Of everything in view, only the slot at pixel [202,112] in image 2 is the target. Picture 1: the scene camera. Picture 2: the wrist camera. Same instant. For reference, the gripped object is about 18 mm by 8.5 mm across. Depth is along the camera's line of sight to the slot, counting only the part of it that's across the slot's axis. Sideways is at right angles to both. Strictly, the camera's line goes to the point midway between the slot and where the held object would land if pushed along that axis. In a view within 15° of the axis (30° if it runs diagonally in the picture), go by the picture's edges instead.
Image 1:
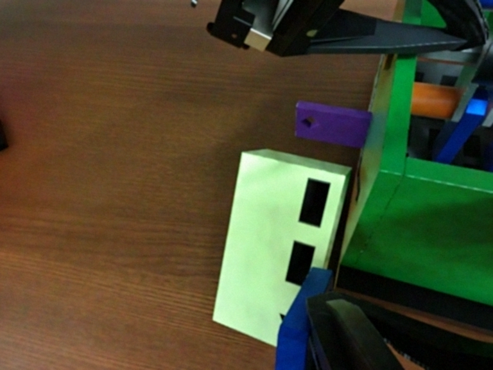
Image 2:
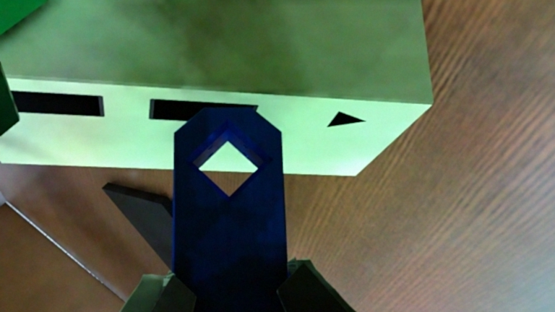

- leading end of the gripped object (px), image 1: [322, 284]
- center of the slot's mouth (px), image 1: [299, 264]
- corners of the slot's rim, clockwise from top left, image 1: [294, 241], [314, 248], [305, 286], [285, 279]
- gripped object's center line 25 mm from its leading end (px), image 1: [310, 314]
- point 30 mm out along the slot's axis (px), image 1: [282, 294]
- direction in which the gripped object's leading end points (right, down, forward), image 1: [0.38, -0.14, 0.91]
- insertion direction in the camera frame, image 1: [0.36, -0.14, 0.92]
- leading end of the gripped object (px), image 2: [227, 115]
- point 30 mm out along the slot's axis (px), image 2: [201, 267]
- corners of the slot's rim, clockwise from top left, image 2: [154, 99], [254, 105], [246, 123], [152, 118]
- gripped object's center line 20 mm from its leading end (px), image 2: [229, 228]
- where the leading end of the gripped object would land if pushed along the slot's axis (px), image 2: [227, 87]
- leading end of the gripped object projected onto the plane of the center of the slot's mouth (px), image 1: [324, 279]

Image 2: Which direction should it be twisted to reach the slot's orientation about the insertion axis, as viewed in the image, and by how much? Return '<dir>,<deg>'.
clockwise,7.6

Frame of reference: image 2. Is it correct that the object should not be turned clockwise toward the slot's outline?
No

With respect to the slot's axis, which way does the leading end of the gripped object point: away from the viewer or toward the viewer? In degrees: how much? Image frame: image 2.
1.3° toward

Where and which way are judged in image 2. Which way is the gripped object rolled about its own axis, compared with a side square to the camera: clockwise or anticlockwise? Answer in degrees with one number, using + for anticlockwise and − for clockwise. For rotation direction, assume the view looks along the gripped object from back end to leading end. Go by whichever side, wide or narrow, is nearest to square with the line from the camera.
-0.9

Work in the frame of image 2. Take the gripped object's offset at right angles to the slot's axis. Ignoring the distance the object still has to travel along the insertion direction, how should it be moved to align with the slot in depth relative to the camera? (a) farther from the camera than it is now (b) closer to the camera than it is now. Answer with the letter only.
a

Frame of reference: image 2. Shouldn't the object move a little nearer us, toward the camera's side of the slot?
No
